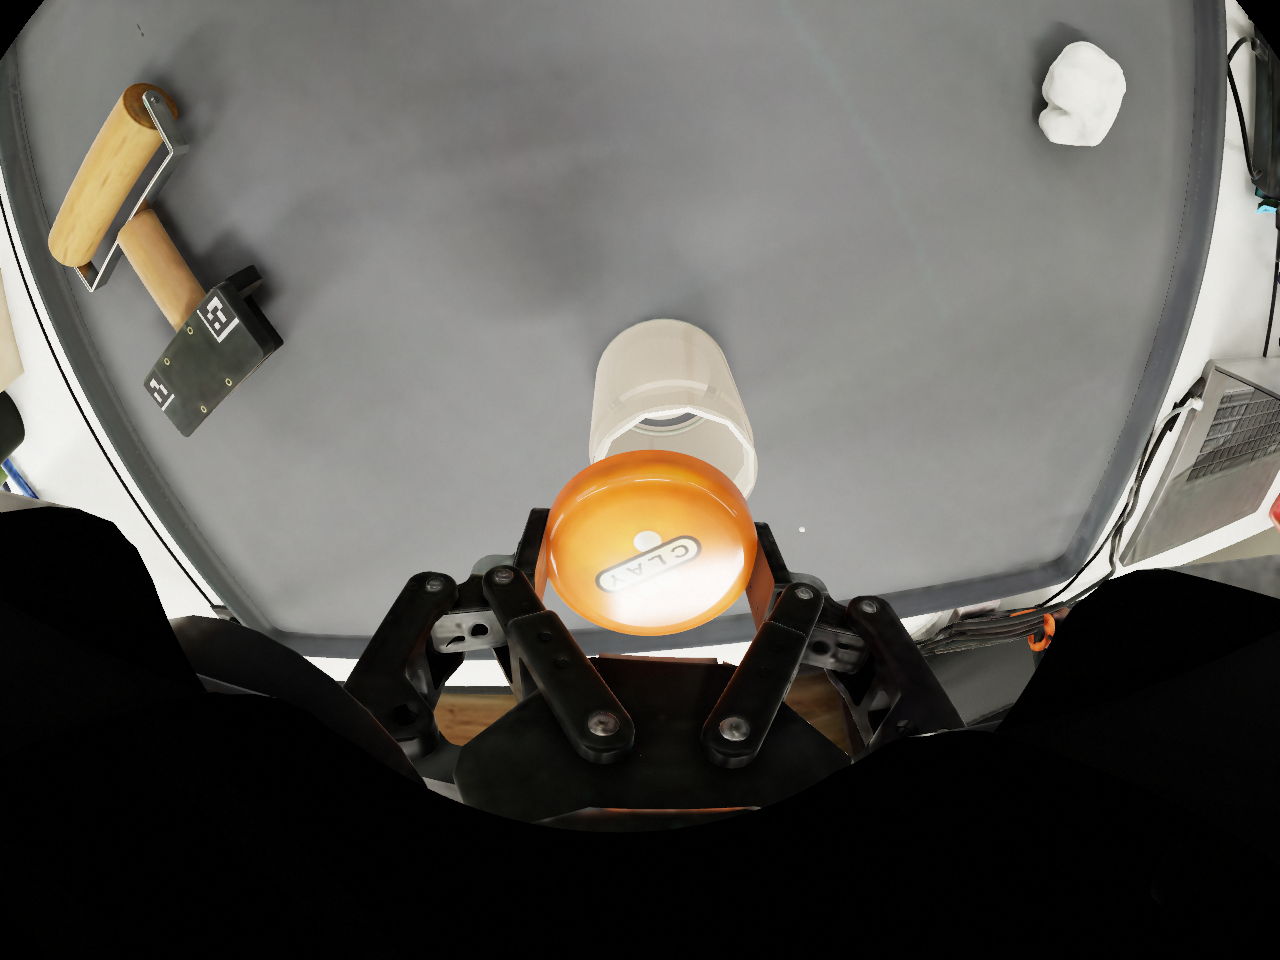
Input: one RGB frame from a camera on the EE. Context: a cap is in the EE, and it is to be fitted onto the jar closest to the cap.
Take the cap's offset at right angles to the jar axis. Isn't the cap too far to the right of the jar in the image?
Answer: No

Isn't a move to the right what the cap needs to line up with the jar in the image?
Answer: Yes

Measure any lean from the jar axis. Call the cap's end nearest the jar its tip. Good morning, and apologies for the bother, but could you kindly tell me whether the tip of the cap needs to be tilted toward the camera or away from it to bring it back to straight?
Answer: Toward

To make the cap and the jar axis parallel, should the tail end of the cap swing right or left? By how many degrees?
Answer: 0 deg
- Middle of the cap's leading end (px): (649, 540)
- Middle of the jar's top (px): (675, 477)
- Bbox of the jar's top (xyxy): [594, 408, 754, 535]
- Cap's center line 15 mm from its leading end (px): (651, 568)
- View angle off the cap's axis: 37 deg
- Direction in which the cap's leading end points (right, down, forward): [-0.01, -0.51, 0.86]
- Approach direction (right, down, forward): [-0.03, -0.62, 0.78]
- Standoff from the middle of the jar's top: 34.4 mm
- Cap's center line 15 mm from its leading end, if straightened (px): (651, 572)
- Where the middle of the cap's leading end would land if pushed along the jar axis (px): (646, 479)
